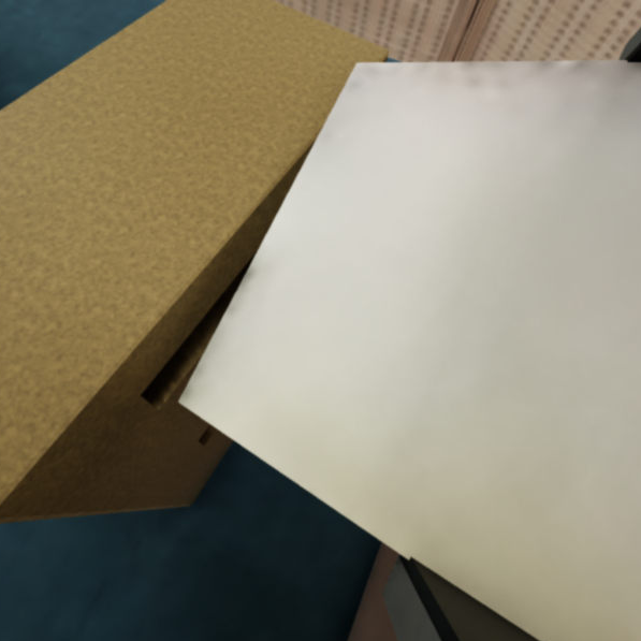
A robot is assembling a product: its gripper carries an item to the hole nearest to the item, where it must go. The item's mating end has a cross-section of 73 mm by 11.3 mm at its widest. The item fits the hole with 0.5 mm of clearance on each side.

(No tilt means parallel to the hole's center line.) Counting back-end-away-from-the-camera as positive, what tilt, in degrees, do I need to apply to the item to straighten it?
18 degrees
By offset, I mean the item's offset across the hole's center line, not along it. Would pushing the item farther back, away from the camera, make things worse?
No
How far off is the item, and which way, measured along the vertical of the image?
9 mm toward the top
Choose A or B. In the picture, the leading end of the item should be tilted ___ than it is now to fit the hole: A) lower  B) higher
B
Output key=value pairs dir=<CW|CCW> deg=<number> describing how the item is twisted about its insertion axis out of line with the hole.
dir=CCW deg=18
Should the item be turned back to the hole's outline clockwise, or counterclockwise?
clockwise
